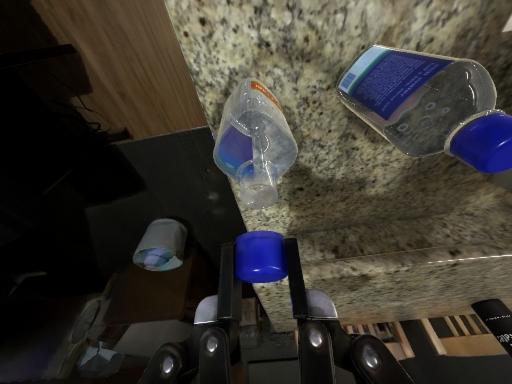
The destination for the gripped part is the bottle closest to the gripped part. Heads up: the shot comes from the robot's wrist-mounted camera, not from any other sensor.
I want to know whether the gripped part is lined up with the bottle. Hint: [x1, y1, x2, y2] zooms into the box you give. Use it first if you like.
[180, 150, 360, 330]
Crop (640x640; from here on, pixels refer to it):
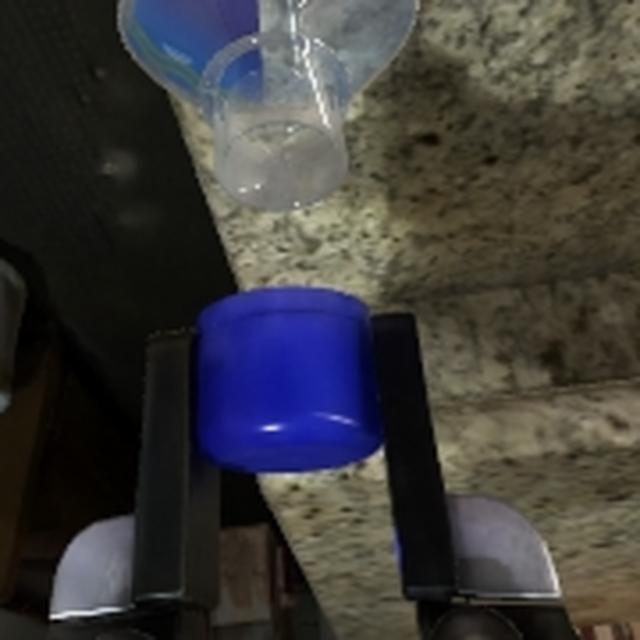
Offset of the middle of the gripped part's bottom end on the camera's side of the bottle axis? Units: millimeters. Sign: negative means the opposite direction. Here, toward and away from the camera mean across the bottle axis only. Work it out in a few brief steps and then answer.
Leading end at [283, 320], bottle at [281, 167]
Gap along the axis ≈ 24.0 mm
Pushed straight on, it lands at [276, 217]
Its miss has a component of 49.6 px away from the camera
Scale that way ≈ 3.53 px/mm
Offset = 49.6 / 3.53 = 14.1 mm
=> -14.1
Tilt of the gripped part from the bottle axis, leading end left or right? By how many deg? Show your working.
Leading end at [283, 320]
20 mm back along its center line: [290, 444]
If it were straight, that would be at [291, 435]
The difference has a component of 1.8 px left
At about 6.47 px/mm, that's 1.8 / 6.47 = 0.3 mm
Its tail end leans asin(0.3 / 20) = 1° that way, so its leading end points right
=> Right, 1°
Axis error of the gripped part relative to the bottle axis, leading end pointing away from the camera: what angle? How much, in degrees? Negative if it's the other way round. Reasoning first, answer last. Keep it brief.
If it were straight, the gripped part would be seen about 58° from end-on
It's seen about 69° from end-on
Its tail end leans 69 - 58 = 11° away from the camera, so its leading end points toward the camera
=> -11
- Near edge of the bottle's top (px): [277, 115]
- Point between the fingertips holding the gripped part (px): [284, 338]
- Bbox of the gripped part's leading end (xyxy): [195, 285, 371, 349]
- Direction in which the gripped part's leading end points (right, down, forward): [-0.04, -0.81, 0.58]
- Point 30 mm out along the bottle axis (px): [292, 303]
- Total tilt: 12°
